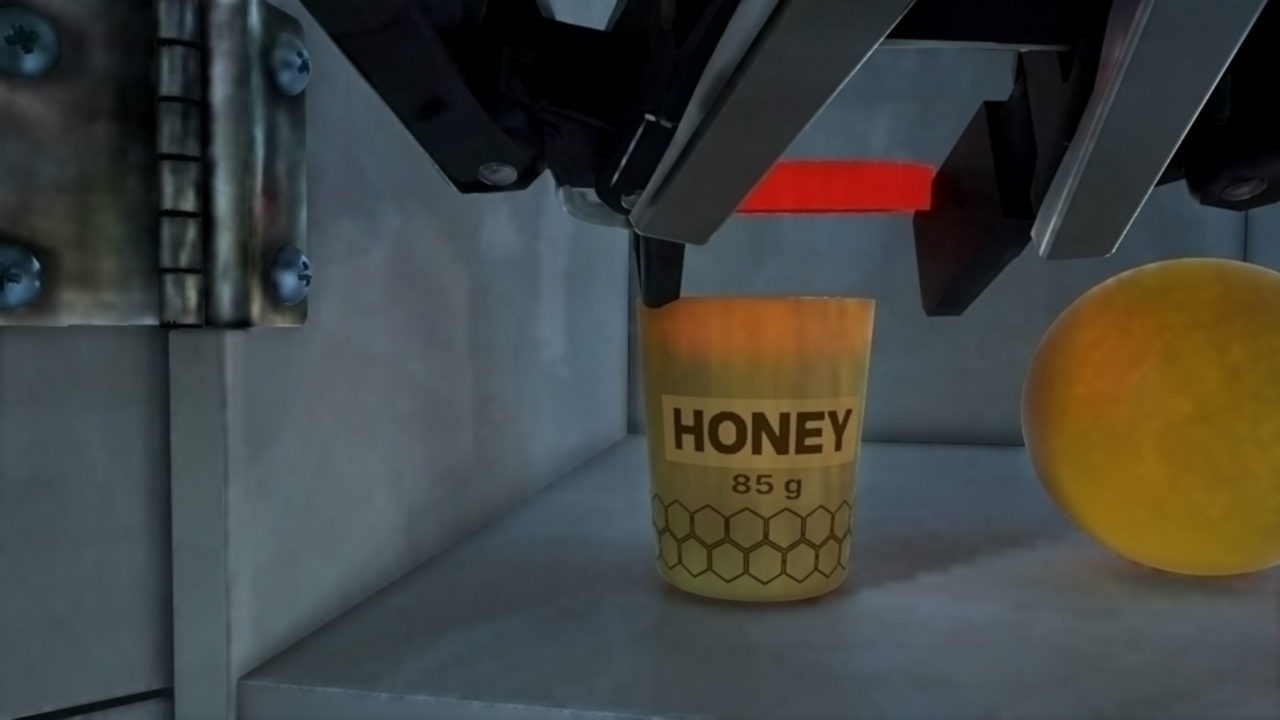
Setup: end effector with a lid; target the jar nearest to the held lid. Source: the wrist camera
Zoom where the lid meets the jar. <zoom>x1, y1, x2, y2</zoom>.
<zoom>560, 0, 1090, 530</zoom>
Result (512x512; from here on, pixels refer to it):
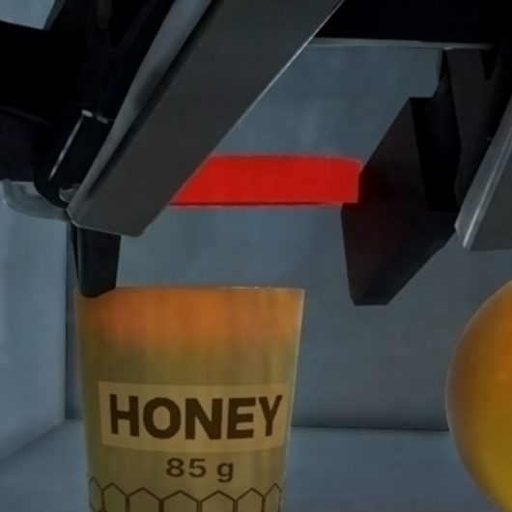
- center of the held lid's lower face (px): (226, 204)
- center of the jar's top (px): (187, 289)
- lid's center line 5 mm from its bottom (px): (227, 178)
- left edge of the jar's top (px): (73, 288)
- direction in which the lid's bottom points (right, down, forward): [0.00, 0.99, 0.14]
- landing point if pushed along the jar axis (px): (225, 289)
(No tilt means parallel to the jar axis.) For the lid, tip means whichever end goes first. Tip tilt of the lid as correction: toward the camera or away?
As correction, the tip should be tilted 5° toward the camera.
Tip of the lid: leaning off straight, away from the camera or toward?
Away
